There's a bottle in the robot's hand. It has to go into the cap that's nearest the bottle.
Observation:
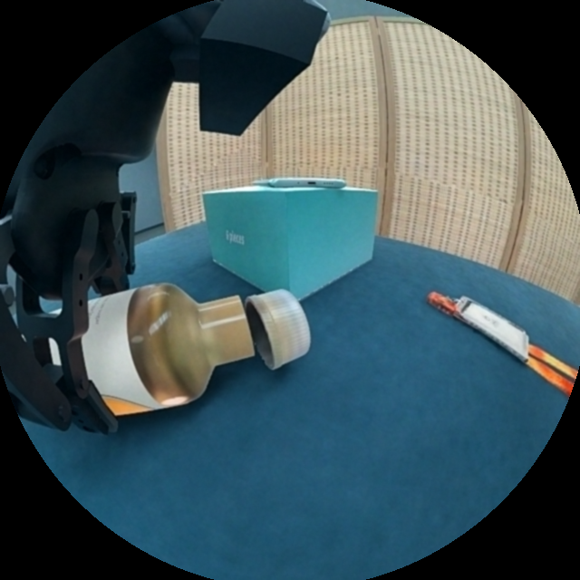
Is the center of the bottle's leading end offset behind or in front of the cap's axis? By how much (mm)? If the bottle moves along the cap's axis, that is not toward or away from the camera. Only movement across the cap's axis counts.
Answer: Unclear from this view: somewhere between 1.0 mm behind and 12.0 mm behind. A closer look or another angle would help.

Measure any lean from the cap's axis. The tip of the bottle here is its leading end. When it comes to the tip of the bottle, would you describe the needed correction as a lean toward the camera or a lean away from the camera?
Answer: Away

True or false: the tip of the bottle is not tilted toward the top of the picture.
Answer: True

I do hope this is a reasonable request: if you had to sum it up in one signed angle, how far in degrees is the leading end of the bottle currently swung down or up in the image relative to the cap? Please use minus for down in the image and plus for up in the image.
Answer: -4°
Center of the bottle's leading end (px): [245, 325]
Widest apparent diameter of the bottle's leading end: 62 px
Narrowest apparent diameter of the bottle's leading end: 5 px
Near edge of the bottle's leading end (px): [247, 323]
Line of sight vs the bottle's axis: 86°
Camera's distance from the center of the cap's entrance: 11.2 cm
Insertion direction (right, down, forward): [0.88, -0.26, 0.41]
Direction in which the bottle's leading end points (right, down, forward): [0.92, -0.22, 0.32]
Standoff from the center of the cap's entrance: 4.6 mm
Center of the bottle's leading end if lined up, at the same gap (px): [250, 336]
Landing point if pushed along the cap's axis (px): [253, 323]
